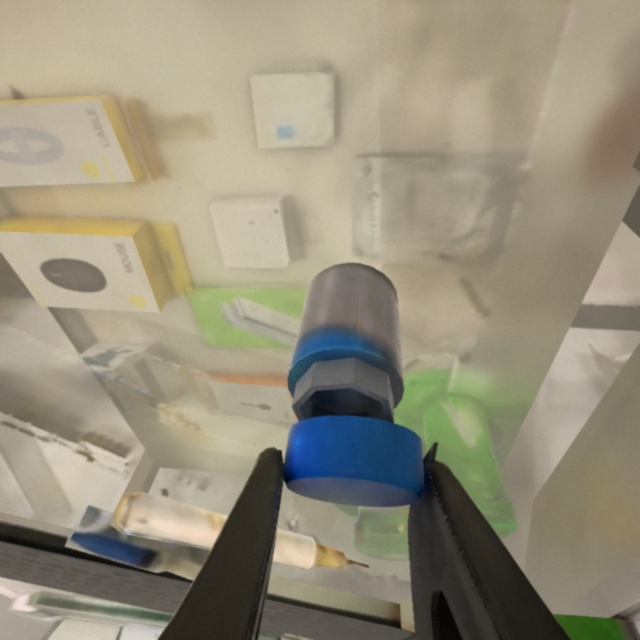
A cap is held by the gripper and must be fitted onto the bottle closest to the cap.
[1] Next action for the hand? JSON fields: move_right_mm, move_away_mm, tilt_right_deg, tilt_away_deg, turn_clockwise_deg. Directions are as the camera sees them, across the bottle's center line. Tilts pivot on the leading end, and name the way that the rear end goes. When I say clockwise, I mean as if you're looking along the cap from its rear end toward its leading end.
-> {"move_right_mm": -2.6, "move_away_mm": -2.4, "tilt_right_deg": 0, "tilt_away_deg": -14, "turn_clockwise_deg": 0}
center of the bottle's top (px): (342, 416)
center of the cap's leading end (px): (354, 440)
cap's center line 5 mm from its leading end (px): (352, 466)
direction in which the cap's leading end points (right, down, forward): [0.10, -0.82, 0.57]
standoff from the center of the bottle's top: 3.7 mm
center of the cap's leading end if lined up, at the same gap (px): (341, 432)
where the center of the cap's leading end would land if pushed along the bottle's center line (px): (354, 424)
